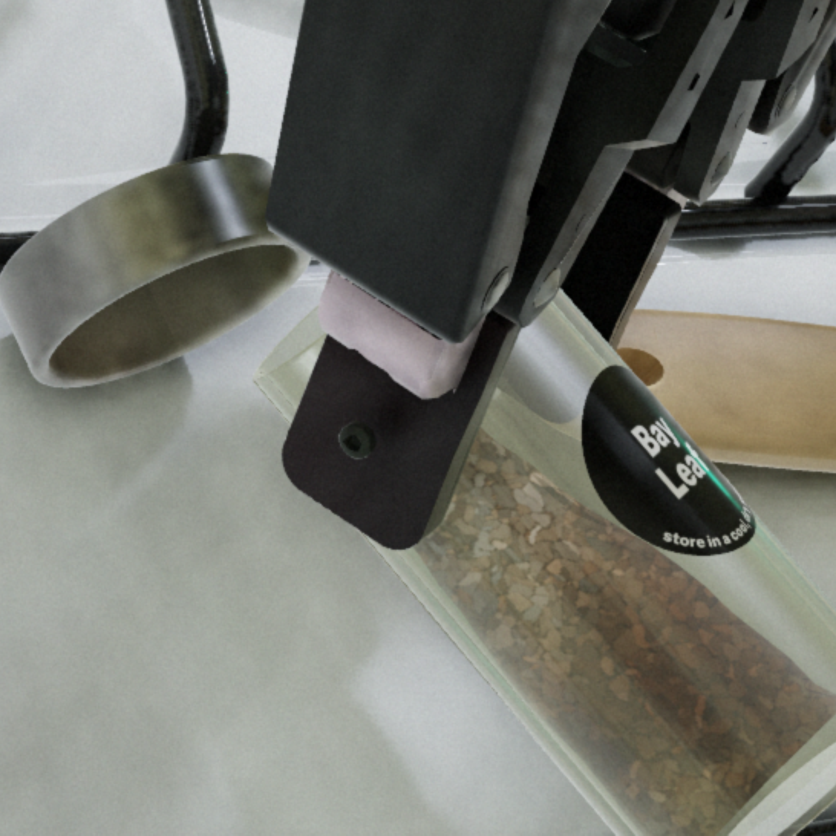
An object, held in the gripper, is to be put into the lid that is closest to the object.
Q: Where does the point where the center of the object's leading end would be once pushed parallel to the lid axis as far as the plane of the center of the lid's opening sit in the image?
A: (321, 219)
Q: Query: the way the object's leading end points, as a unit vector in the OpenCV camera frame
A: [-0.65, -0.76, 0.07]
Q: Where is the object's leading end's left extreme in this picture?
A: (250, 380)
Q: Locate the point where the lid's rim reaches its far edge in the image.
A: (195, 345)
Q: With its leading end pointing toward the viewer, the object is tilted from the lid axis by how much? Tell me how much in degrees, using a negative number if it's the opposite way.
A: +8.2
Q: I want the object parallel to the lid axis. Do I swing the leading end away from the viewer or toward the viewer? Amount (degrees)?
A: 8.2 degrees away
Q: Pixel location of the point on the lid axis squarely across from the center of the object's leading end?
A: (209, 384)
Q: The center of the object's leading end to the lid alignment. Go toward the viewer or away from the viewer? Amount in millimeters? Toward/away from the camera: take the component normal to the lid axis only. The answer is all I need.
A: 11 mm away
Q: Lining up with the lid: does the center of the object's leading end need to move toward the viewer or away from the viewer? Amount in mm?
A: 11 mm away
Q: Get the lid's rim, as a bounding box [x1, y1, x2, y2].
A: [49, 245, 297, 381]
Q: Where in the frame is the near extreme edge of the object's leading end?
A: (358, 269)
